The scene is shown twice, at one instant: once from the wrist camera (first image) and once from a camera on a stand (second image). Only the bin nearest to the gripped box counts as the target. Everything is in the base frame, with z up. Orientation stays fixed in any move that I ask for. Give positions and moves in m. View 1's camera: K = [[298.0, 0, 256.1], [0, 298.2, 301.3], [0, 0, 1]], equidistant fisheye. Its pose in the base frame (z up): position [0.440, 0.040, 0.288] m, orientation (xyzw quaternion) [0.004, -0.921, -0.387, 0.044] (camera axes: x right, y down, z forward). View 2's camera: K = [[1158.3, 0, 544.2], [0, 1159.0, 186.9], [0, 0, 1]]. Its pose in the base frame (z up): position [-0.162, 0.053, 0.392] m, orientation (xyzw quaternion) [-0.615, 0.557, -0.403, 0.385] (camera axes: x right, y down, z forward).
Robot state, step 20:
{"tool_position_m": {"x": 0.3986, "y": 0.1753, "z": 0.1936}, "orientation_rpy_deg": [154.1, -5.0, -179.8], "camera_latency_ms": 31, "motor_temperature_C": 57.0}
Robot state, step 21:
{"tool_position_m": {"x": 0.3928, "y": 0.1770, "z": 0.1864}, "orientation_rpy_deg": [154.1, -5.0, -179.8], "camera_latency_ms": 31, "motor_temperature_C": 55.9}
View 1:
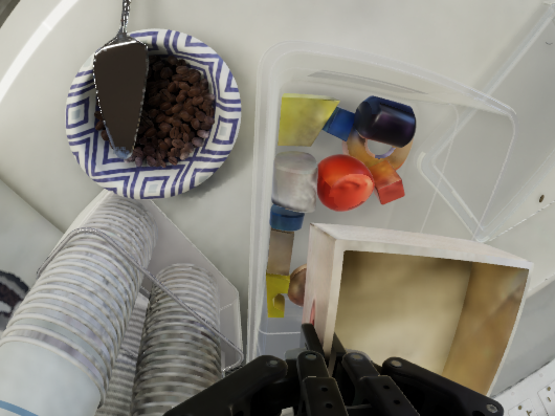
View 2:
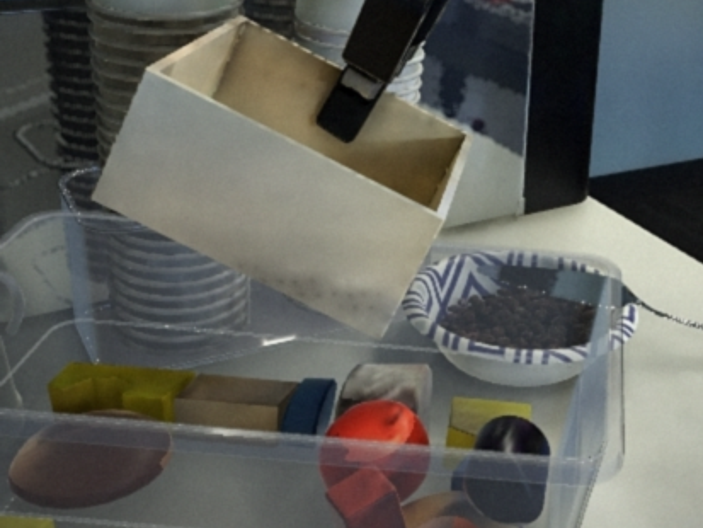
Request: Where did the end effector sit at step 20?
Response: {"x": 0.3986, "y": 0.1753, "z": 0.1936}
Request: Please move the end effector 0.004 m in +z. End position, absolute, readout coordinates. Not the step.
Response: {"x": 0.3928, "y": 0.1770, "z": 0.1904}
